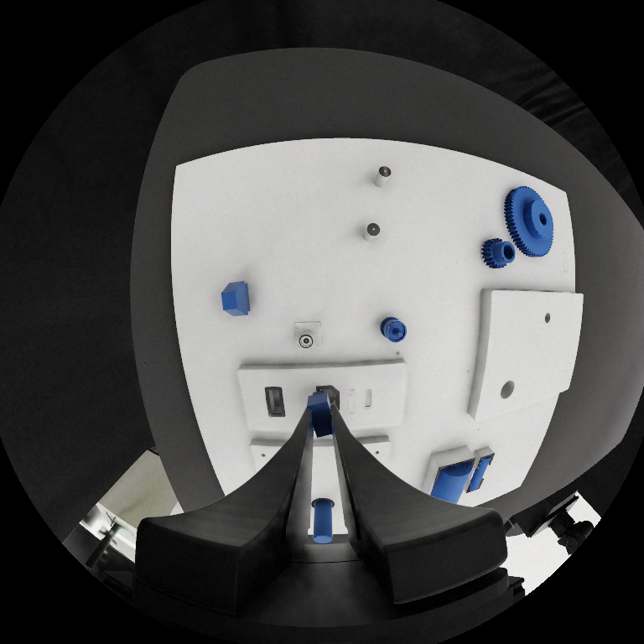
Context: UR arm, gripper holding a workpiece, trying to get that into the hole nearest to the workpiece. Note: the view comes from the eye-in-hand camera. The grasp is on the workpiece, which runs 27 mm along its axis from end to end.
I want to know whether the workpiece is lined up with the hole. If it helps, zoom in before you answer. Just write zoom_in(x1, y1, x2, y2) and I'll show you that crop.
zoom_in(280, 370, 380, 470)
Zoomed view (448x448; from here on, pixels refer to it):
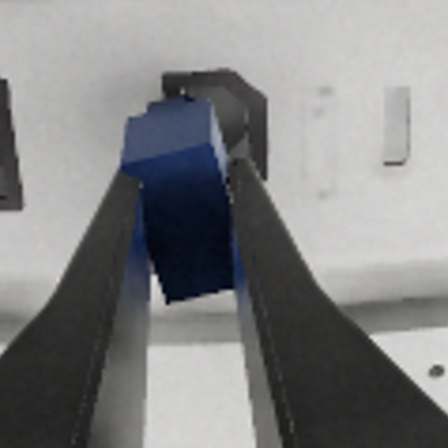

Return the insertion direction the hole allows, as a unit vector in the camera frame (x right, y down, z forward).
[0.01, -0.17, 0.99]

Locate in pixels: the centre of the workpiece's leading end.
(187, 146)

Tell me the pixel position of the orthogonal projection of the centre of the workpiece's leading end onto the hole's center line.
(216, 147)

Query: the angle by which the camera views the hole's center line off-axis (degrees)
29

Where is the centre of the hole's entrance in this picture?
(216, 141)

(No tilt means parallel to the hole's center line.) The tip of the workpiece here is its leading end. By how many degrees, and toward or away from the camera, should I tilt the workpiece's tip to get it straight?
7 degrees, toward the camera.

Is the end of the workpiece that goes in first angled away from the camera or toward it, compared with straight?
away

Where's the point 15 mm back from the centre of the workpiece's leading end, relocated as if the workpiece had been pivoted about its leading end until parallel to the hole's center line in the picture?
(186, 198)

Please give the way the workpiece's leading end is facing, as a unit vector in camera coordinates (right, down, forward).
[-0.01, -0.05, 1.00]

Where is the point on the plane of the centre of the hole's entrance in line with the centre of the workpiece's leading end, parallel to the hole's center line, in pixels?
(187, 140)

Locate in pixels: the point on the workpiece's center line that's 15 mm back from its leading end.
(188, 187)
